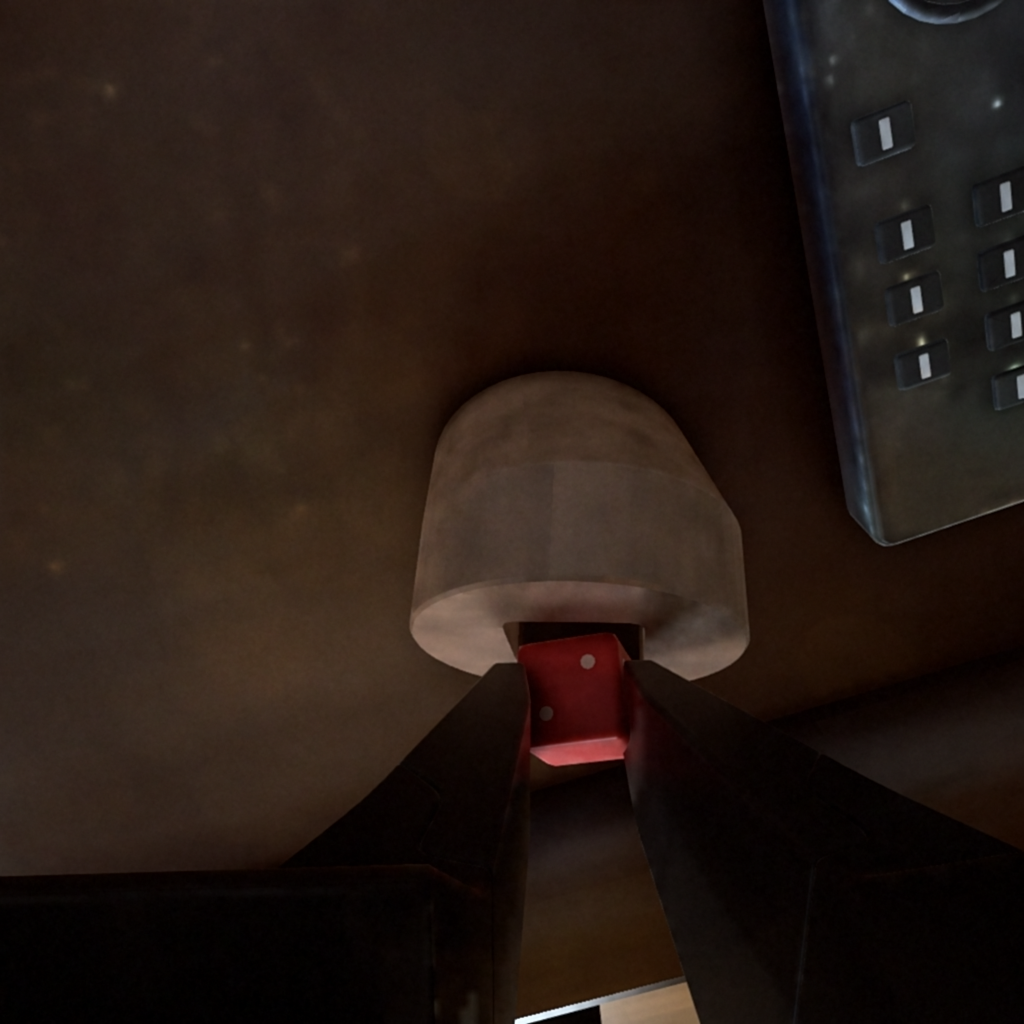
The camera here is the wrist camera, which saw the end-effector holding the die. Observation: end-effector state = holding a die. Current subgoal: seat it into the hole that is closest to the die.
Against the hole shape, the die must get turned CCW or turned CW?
CW
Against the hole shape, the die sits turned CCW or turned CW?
CCW
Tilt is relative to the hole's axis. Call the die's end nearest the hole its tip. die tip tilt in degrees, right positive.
-6
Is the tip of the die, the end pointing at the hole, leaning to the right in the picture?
No
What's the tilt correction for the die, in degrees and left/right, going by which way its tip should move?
6° right
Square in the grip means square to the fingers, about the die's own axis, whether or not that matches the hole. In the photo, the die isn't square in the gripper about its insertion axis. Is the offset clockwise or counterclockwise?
Counterclockwise
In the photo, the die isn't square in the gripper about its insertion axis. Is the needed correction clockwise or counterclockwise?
Clockwise
